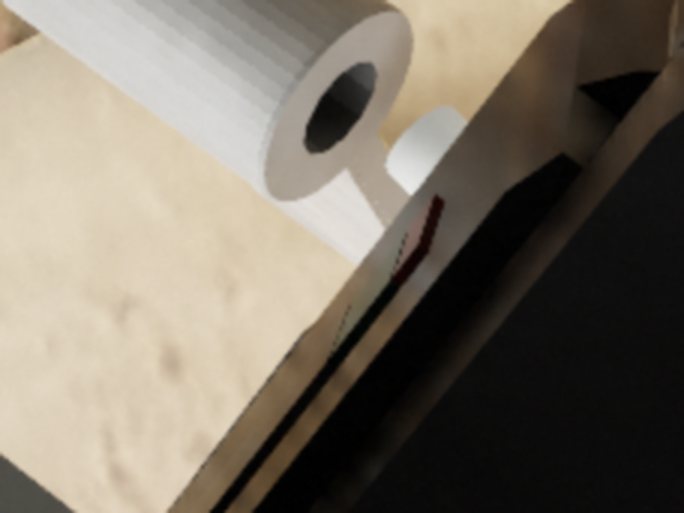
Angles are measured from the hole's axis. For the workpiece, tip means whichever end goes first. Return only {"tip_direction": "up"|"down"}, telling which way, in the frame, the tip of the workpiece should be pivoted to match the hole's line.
{"tip_direction": "down"}
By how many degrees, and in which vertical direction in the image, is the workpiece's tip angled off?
10° up
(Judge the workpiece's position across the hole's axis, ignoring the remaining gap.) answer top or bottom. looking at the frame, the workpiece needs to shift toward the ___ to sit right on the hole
bottom
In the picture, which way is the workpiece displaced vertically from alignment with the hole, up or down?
Up
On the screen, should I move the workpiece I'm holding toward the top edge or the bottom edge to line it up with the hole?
bottom
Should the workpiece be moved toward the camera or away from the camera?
toward the camera
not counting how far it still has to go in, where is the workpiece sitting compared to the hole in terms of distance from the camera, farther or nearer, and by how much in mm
farther, 4.7 mm
